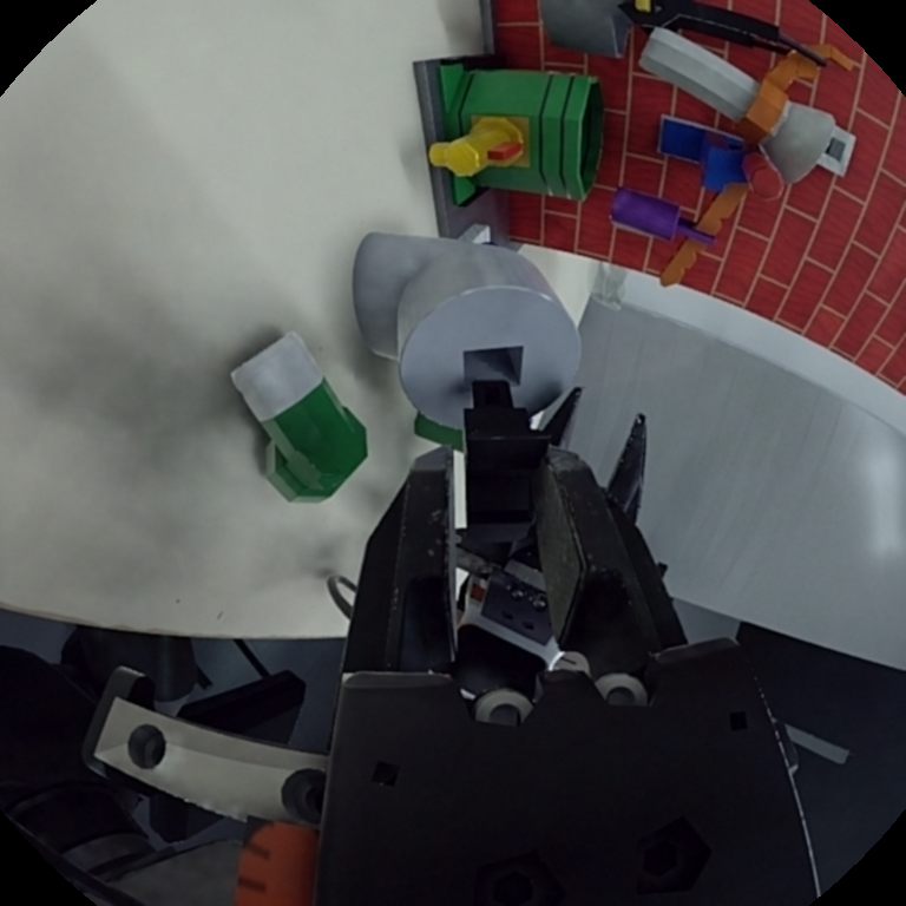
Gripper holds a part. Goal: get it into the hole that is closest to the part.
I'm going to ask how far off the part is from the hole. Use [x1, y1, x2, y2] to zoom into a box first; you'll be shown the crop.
[360, 300, 600, 540]
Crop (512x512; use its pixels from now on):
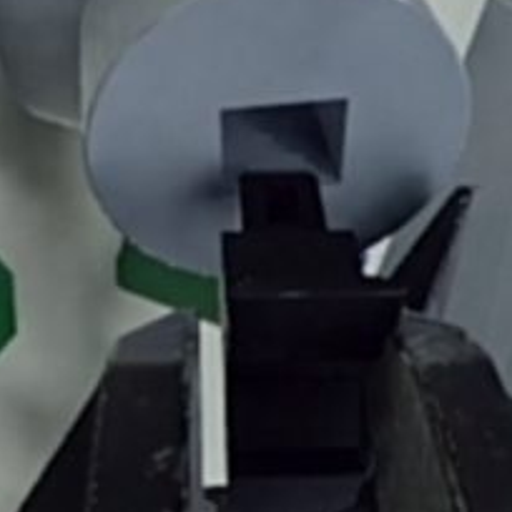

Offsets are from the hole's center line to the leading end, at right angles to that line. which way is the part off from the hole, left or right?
left

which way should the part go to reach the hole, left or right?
right

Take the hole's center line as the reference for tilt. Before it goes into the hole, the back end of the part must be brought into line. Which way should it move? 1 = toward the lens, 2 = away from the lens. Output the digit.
2

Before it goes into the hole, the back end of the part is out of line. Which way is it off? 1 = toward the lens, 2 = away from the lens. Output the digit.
1

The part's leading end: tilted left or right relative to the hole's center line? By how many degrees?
right, 5 degrees

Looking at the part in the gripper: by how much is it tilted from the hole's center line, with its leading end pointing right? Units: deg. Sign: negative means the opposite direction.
5

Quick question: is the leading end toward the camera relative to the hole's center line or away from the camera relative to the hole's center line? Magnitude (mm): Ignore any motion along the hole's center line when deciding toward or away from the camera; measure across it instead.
away, 4.6 mm

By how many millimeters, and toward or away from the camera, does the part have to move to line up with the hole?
4.6 mm toward the camera.

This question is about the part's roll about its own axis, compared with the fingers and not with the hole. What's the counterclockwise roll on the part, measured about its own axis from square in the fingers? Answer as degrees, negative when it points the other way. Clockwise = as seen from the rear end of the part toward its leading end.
-1

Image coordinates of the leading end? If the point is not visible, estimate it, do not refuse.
(275, 190)

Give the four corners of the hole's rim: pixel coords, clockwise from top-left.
(219, 109), (349, 97), (341, 184), (222, 196)

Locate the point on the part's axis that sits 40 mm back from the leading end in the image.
(300, 399)

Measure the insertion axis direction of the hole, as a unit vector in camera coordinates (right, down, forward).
[-0.12, -0.77, 0.62]

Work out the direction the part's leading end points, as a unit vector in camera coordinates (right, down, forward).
[-0.01, -0.74, 0.67]

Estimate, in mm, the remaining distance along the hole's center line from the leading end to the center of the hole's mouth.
3.6 mm

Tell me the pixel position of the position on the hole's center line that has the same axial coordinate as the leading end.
(288, 163)

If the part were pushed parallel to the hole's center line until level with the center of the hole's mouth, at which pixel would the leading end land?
(270, 175)
